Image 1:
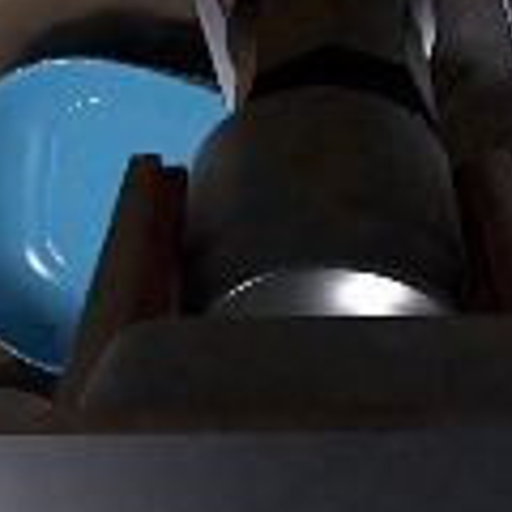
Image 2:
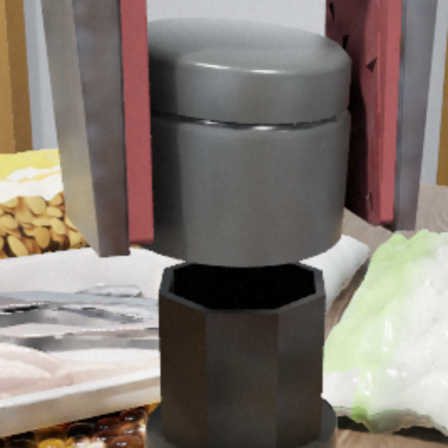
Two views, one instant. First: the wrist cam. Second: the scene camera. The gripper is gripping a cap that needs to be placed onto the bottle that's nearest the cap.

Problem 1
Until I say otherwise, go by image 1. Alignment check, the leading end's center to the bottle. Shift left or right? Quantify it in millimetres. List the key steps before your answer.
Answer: Leading end at (318, 194), bottle at (334, 132)
Gap along the axis ≈ 10.0 mm
Pushed straight on, it lands at (317, 145)
Its miss has a component of 17.8 px left
Scale that way ≈ 7.99 px/mm
Offset = 17.8 / 7.99 = 2.2 mm
So: 2.2 mm right

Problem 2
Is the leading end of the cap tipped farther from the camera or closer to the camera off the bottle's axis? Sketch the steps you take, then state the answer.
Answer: If it were straight, the cap would be seen about 38° from end-on
It's seen about 40° from end-on
Its tail end leans 40 - 38 = 2° farther from the camera, so its leading end points closer to the camera
So: closer

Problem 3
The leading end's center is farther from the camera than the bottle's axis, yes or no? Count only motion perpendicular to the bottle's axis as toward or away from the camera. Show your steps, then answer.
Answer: Image 1: leading end at (318, 194), bottle at (334, 132)
Image 2: leading end at (234, 224), bottle at (243, 280)
Let g be the gap along the axis, d the offset away from image 1's camera, and s the offset to the right in image 1
s ≈ -2.2 mm
In image 1 it looks 7.2 mm out along the axis: 0.57 g + 0.82 d + 0.01 s = 7.2
In image 2 it looks 8.3 mm out along the axis: 0.93 g - 0.35 d + 0.13 s = 8.3
Solving: g = 9.9 mm, d = 1.9 mm
So: yes

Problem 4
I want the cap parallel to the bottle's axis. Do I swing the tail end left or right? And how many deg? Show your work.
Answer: Leading end at (318, 194)
10 mm back along its center line: (321, 252)
If it were straight, that would be at (319, 249)
The difference has a component of 1.3 px right
At about 8.97 px/mm, that's 1.3 / 8.97 = 0.1 mm
Its tail end leans asin(0.1 / 10) = 1° that way, so its leading end points left
So: 1° left

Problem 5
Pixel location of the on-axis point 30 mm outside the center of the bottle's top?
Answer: (342, 297)

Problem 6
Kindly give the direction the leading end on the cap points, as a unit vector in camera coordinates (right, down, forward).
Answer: [0.01, -0.63, 0.78]

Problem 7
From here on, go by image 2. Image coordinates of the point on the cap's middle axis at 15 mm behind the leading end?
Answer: (237, 124)

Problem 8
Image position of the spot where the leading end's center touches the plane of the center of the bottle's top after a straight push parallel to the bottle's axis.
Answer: (234, 287)

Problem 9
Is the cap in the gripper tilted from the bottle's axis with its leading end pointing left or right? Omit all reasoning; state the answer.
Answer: left

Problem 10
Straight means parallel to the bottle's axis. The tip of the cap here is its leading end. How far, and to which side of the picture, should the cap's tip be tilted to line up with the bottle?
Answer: 2° to the right
